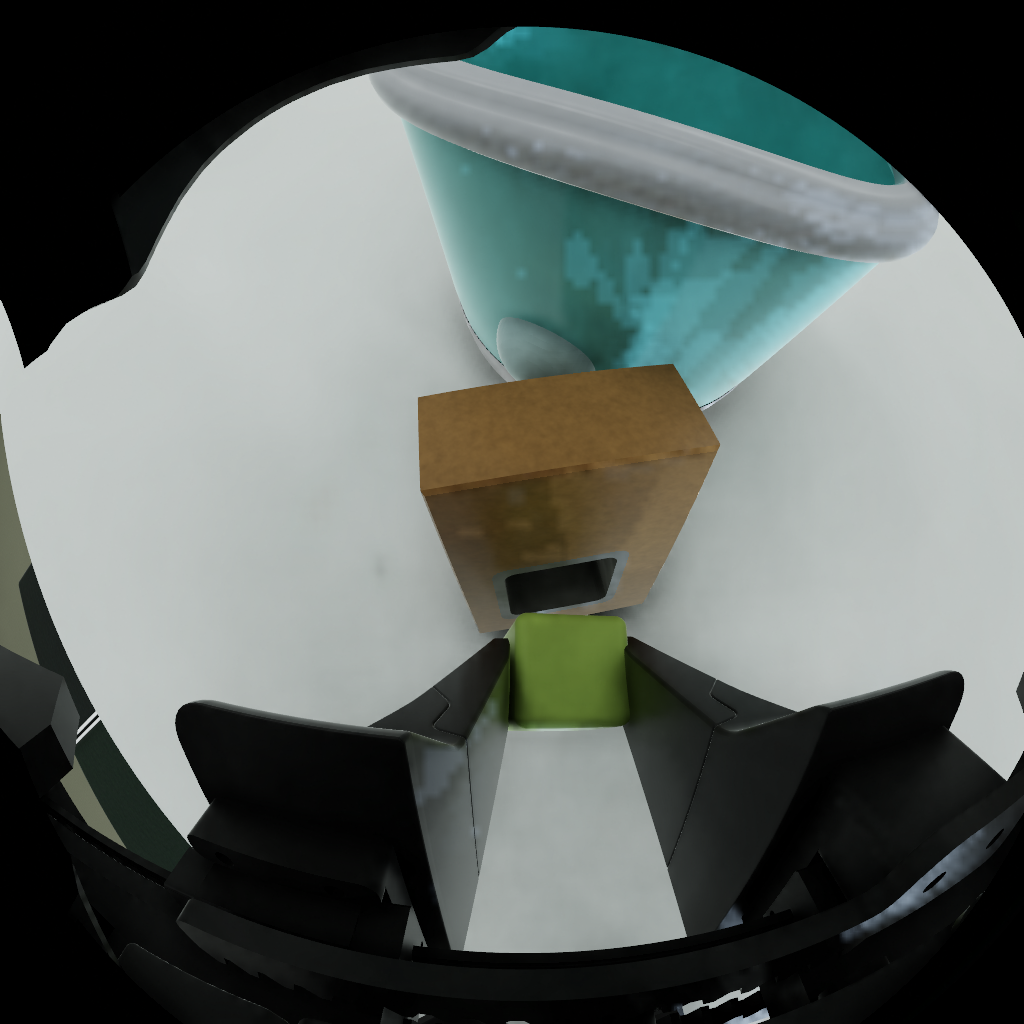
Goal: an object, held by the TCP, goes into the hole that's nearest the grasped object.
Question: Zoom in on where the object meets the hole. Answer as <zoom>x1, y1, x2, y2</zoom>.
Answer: <zoom>430, 480, 730, 780</zoom>
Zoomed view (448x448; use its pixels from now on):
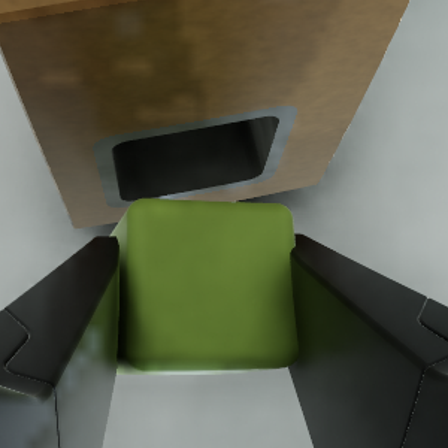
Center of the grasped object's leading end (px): (194, 218)
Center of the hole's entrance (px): (194, 163)
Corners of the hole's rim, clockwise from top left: (109, 143), (281, 113), (261, 177), (121, 203)
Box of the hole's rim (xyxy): [109, 113, 281, 203]
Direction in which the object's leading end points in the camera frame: [0.01, -0.87, 0.49]
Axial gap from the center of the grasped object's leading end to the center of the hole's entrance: 10.0 mm
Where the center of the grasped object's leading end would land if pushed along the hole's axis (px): (182, 165)
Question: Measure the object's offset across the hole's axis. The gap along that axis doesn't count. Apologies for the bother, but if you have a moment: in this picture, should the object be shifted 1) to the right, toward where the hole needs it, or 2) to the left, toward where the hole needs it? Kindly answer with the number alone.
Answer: 1
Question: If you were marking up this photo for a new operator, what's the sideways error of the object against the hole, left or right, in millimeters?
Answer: Left, 2.1 mm
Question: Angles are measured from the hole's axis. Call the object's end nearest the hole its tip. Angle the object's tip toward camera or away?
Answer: away
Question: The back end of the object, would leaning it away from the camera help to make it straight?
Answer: No
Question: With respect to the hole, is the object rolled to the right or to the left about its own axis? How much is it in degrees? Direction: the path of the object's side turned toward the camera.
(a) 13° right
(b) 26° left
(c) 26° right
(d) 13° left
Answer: a
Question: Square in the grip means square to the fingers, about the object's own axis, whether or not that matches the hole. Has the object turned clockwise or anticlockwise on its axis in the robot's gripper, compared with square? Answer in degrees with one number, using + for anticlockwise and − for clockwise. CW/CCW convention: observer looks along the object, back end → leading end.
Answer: -11
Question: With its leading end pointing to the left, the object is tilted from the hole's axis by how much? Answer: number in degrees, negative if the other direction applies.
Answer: -10
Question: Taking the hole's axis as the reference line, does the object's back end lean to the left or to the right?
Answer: Left
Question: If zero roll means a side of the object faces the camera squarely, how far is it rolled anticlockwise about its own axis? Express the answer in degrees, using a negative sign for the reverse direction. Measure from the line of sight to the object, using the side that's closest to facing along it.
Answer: -16
